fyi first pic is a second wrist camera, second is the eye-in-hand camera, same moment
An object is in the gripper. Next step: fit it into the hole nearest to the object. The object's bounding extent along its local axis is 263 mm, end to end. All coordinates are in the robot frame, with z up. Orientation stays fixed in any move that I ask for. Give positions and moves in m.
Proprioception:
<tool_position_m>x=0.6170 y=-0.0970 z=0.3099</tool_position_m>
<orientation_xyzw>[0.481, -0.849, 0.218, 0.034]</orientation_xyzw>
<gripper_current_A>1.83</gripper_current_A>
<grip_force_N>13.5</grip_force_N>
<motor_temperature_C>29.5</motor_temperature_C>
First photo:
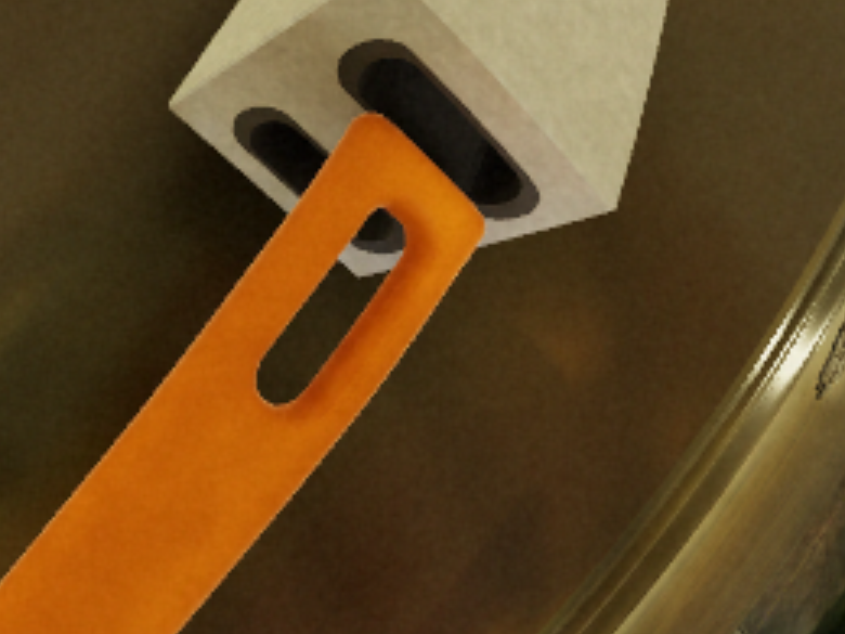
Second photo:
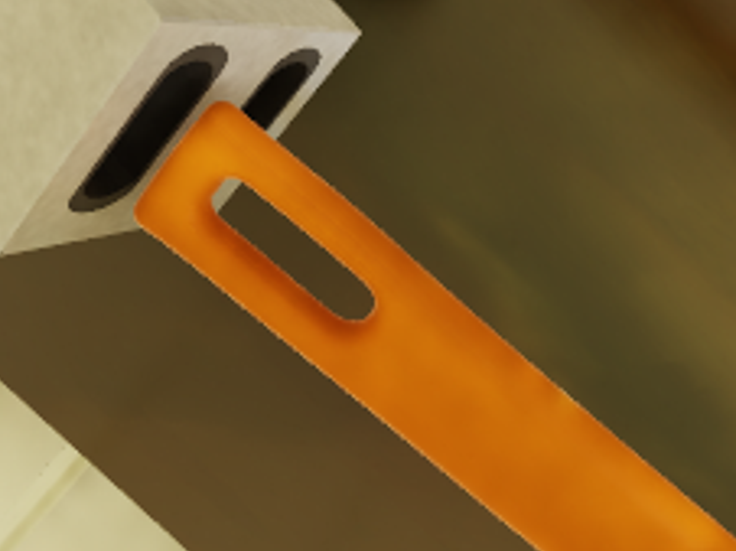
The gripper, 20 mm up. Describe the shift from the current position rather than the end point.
x=0.0000 y=0.0000 z=0.0200
